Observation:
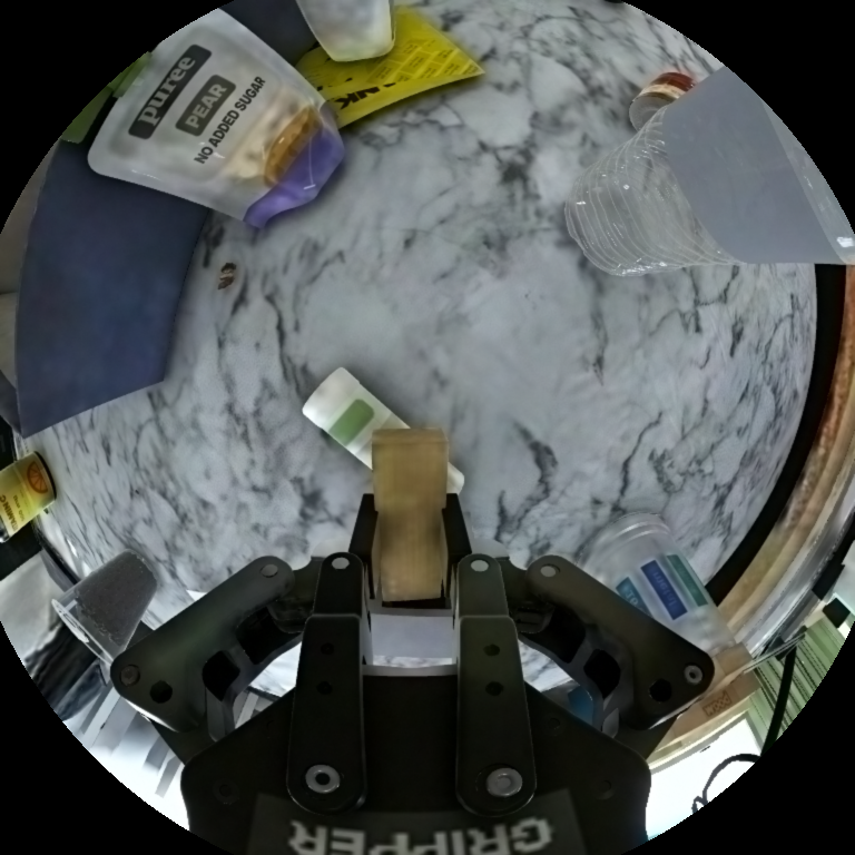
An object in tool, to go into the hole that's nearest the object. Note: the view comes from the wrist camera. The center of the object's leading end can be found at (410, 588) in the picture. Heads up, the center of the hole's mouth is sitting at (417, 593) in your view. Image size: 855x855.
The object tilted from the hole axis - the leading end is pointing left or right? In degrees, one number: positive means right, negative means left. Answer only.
-1
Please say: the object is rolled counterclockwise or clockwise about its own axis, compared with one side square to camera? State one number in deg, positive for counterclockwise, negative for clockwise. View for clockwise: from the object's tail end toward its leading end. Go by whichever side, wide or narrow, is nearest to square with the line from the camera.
+4
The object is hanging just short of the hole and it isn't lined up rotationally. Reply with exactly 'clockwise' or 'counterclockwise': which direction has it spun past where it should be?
counterclockwise
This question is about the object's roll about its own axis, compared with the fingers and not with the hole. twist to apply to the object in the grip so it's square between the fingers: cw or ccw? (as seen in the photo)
cw
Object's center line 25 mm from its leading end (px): (409, 548)
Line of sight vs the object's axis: 42°
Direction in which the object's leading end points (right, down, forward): [-0.02, 0.94, 0.33]
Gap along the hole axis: 3.1 mm
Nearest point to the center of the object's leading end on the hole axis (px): (417, 588)
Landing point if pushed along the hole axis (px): (410, 593)
